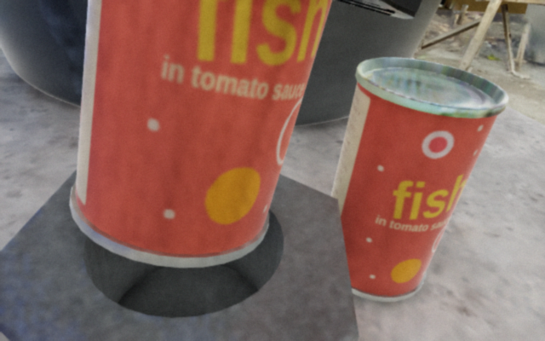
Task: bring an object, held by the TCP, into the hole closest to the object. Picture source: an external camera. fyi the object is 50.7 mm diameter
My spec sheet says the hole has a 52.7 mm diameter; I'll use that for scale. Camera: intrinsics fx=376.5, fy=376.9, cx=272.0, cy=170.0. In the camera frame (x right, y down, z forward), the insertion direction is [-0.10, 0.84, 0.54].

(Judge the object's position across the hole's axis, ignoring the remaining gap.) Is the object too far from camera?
Yes
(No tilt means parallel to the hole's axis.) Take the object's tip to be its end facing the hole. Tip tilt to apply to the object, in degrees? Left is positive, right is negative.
-11°
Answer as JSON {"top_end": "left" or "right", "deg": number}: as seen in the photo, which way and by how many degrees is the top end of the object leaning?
{"top_end": "right", "deg": 11}
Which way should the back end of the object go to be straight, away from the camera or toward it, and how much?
Toward the camera, 7 degrees.
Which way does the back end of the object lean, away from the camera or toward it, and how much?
Away from the camera, 7 degrees.
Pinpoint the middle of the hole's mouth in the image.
(189, 234)
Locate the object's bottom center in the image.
(176, 205)
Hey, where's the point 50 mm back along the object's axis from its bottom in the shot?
(212, 11)
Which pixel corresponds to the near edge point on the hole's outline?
(193, 316)
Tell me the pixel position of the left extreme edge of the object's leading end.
(71, 194)
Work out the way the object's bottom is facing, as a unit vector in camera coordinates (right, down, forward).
[-0.26, 0.88, 0.39]
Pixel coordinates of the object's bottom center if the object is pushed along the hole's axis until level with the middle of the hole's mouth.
(177, 227)
